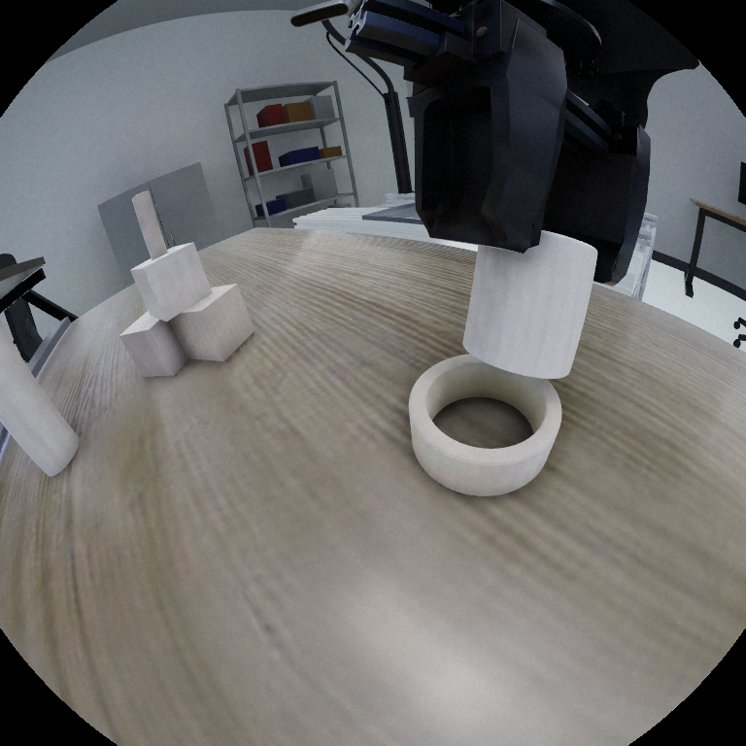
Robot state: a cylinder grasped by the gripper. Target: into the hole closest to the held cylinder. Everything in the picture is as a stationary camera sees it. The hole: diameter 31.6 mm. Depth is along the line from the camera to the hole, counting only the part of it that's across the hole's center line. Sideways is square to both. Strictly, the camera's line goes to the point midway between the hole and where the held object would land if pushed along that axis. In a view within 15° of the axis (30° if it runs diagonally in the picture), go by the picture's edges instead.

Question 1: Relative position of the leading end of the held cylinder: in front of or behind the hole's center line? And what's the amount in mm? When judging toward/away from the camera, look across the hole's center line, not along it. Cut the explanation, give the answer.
7.3 mm behind
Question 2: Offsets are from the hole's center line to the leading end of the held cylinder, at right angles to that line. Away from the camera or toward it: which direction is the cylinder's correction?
Toward the camera.
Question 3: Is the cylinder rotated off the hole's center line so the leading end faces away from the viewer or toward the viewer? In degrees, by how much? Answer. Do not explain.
18 degrees toward
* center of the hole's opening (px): (486, 398)
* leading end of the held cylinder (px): (516, 354)
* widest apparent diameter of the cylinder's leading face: 111 px
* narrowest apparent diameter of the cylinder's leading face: 32 px
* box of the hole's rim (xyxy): [426, 361, 545, 446]
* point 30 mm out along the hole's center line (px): (495, 289)
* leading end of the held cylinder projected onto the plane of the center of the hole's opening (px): (512, 383)
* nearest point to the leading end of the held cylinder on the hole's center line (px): (490, 368)
